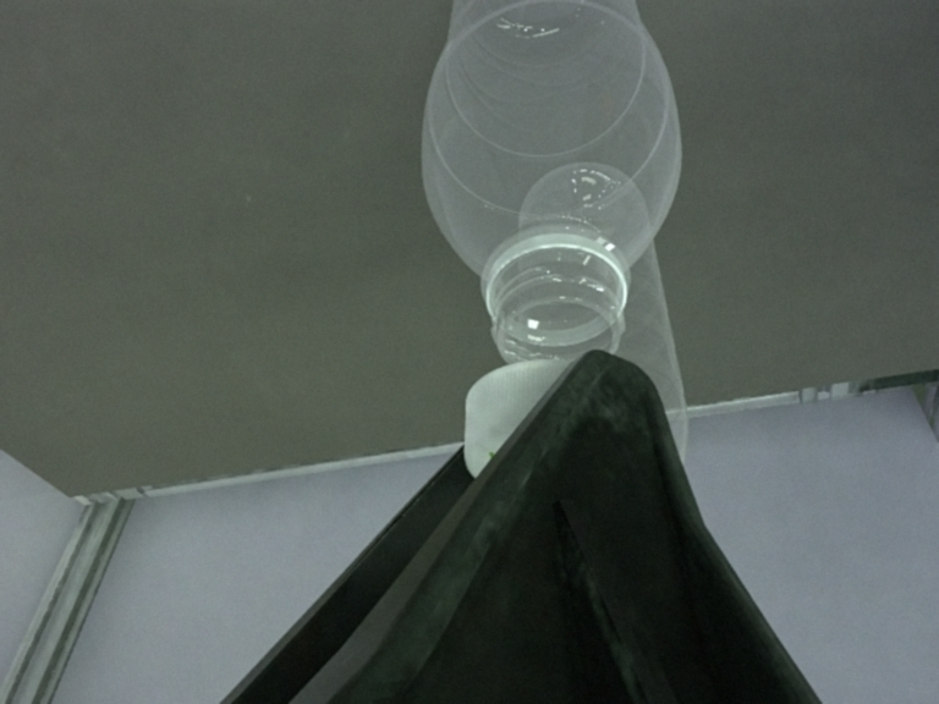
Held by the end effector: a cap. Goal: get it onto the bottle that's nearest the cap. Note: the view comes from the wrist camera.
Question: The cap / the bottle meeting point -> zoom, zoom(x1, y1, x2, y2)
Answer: zoom(380, 220, 690, 530)
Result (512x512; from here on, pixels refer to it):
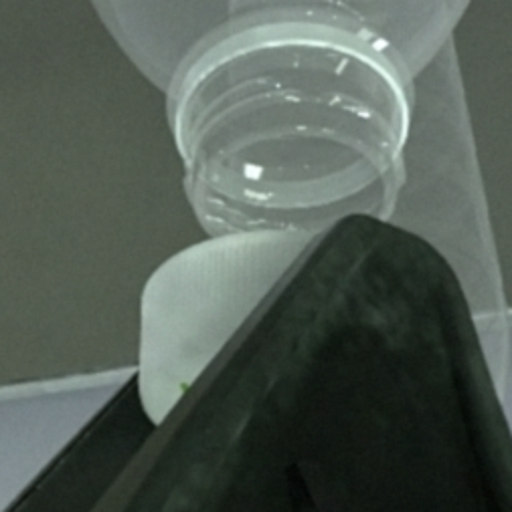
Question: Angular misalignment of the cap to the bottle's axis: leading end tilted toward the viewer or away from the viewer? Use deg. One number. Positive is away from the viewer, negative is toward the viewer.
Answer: -6
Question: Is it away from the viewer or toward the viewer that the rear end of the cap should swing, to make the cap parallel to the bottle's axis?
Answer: toward
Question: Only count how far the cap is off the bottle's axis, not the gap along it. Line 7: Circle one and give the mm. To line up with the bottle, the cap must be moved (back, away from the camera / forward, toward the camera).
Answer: Back, away from the camera, 2 mm
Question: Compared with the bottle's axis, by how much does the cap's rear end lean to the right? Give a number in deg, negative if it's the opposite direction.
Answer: -1
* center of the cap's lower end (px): [278, 307]
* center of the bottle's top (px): [293, 200]
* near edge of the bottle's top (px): [291, 126]
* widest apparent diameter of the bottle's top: 206 px
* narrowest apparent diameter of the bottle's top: 139 px
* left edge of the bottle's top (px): [191, 204]
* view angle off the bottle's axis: 47 deg
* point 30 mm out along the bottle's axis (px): [303, 409]
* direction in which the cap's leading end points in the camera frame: [0.05, -0.81, 0.59]
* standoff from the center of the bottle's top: 18 mm
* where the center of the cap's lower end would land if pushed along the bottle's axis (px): [275, 192]
